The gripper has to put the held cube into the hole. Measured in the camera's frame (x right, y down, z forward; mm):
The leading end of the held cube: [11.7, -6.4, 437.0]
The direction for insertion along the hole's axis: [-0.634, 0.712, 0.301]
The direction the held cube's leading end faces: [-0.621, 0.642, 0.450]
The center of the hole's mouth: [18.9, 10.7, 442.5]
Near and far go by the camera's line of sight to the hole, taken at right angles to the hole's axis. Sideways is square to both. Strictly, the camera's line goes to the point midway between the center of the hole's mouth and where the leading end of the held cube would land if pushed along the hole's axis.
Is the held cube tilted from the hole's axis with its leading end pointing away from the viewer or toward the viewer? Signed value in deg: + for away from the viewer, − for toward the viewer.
9

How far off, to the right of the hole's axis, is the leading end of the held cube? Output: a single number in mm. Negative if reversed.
-16.7

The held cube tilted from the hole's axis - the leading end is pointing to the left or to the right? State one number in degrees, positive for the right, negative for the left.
-2
